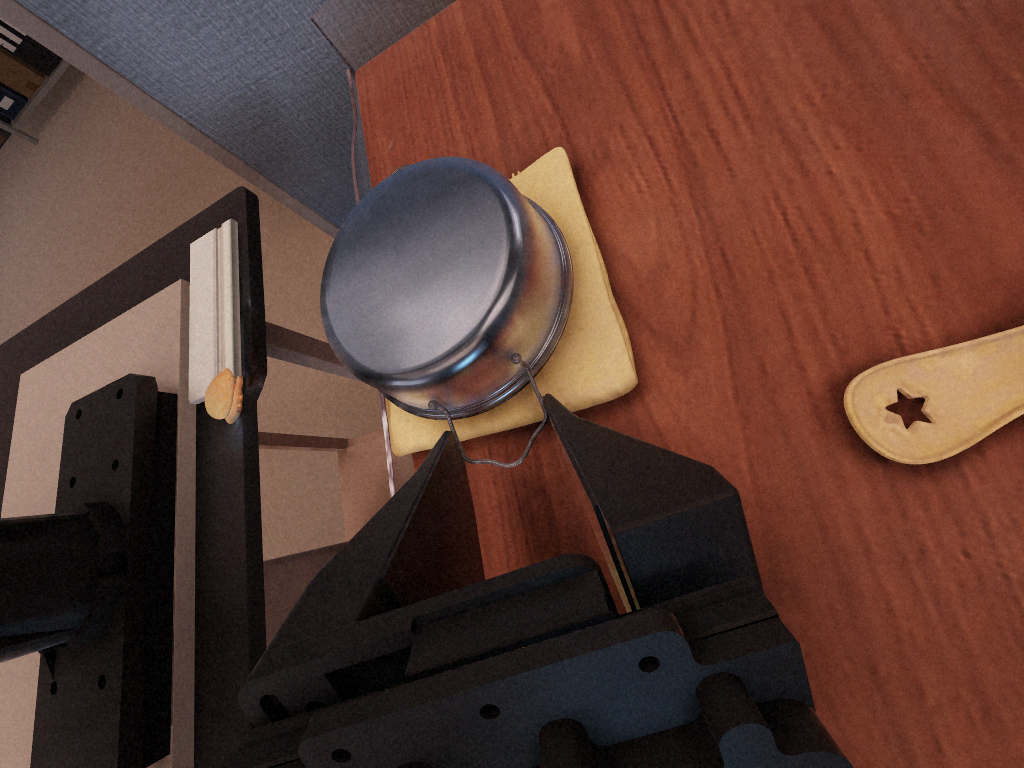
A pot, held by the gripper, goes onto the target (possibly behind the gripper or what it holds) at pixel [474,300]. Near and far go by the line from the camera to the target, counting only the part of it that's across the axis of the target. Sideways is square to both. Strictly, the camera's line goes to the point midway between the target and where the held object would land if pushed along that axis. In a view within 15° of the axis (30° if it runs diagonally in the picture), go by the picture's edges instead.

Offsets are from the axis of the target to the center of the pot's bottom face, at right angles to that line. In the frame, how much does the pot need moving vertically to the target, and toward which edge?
5 mm, toward the top edge

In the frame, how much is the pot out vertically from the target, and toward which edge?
5 mm, toward the bottom edge

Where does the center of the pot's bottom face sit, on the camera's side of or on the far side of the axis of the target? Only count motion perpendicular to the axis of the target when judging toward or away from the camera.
far side

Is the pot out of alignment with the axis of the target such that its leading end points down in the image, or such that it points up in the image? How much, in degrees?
down, 1°

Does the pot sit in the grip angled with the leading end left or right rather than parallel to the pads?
right
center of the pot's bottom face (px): (455, 299)
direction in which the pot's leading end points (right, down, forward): [0.37, 0.20, 0.91]
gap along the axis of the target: 2 mm
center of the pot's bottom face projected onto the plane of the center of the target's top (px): (458, 302)
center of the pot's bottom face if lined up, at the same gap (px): (471, 298)
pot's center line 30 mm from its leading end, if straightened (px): (411, 266)
